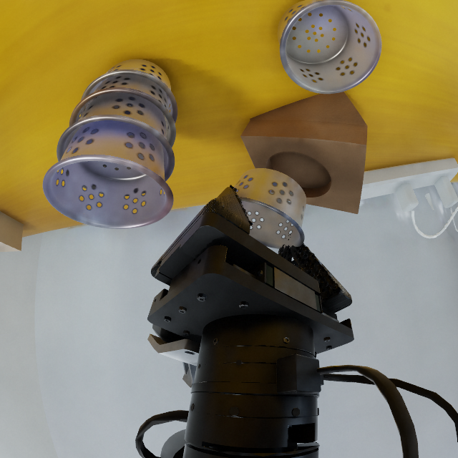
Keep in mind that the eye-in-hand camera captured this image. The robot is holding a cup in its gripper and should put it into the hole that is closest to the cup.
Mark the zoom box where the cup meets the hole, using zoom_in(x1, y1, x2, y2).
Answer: zoom_in(190, 60, 360, 230)
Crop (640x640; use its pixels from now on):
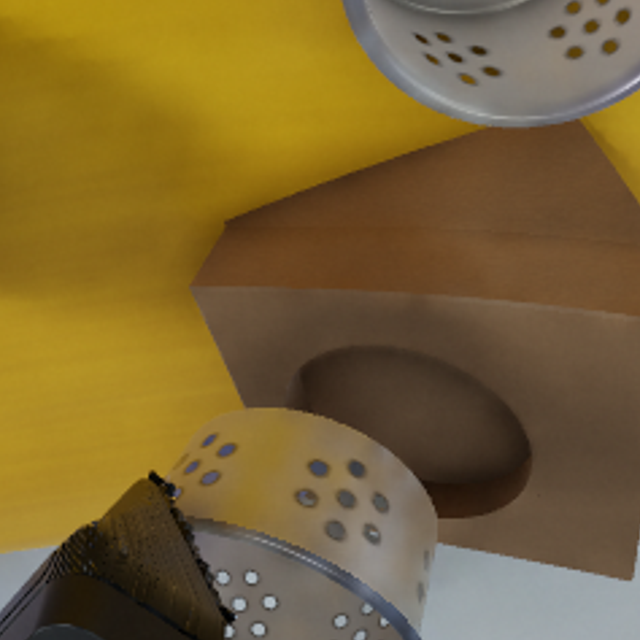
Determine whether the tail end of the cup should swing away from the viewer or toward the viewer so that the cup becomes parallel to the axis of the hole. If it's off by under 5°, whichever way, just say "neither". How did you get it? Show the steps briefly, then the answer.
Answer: If it were straight, the cup would be seen about 58° from end-on
It's seen about 57° from end-on
Its tail end leans 58 - 57 = 1° toward the viewer, so its leading end points away from the viewer
Final answer: neither
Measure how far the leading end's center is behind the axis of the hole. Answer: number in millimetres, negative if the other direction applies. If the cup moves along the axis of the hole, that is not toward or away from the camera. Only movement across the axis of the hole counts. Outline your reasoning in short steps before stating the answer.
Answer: Leading end at [311, 494], hole at [405, 440]
Gap along the axis ≈ 33.5 mm
Pushed straight in, it lands at [355, 388]
Its miss has a component of 29.3 px toward the viewer
Scale that way ≈ 2.44 px/mm
Offset = 29.3 / 2.44 = 12.0 mm
Final answer: -12.0
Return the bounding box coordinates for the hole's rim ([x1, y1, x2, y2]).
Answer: [284, 345, 531, 518]
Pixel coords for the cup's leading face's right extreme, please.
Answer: [433, 543]
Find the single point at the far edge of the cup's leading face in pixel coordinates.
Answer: [292, 554]
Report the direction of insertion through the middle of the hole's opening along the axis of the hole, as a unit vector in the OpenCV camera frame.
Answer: [0.41, -0.86, 0.31]
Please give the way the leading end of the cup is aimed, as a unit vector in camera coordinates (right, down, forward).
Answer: [0.40, -0.85, 0.34]
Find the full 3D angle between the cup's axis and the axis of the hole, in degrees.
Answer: 2°
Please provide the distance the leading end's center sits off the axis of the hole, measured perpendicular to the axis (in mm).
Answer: 20.3 mm
